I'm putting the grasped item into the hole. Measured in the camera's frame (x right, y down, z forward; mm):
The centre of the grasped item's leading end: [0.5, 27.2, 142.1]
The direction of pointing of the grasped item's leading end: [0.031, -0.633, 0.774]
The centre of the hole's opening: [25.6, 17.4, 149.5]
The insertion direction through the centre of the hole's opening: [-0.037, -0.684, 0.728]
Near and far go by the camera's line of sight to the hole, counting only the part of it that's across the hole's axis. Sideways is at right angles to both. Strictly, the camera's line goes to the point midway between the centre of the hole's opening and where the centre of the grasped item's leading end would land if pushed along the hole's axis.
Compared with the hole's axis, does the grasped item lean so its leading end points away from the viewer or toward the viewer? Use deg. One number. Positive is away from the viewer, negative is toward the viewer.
4.5
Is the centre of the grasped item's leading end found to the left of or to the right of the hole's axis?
left
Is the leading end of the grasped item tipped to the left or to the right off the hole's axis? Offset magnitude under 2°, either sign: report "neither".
right
